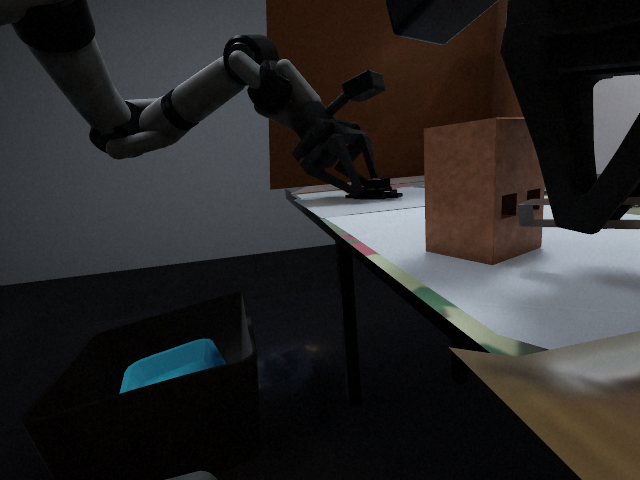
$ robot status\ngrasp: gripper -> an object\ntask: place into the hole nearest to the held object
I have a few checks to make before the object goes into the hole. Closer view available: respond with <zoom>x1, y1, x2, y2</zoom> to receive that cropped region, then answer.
<zoom>490, 160, 590, 260</zoom>
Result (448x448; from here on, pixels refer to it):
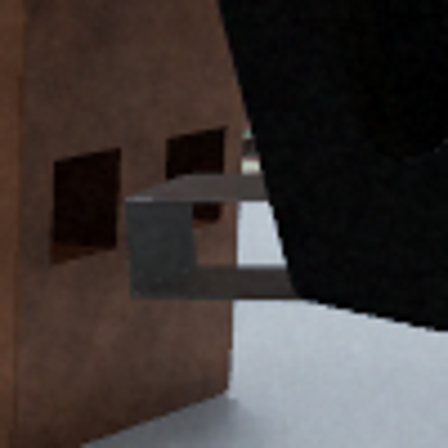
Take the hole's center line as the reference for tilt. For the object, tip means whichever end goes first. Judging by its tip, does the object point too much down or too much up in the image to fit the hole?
down
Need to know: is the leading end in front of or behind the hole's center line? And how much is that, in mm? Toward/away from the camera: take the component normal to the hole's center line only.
5 mm in front
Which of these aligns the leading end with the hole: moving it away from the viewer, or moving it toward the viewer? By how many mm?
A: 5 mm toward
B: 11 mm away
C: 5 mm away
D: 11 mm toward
C
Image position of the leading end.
[157, 235]
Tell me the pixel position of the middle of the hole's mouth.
[86, 205]
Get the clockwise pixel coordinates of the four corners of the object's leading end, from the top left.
[121, 198], [183, 174], [190, 270], [129, 298]
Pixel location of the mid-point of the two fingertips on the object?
[415, 307]
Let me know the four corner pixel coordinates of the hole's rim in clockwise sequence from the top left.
[53, 161], [120, 147], [117, 248], [50, 265]
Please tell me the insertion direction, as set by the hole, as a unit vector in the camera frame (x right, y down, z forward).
[-0.54, -0.14, 0.83]
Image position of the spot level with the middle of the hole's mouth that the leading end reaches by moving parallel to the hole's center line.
[59, 228]
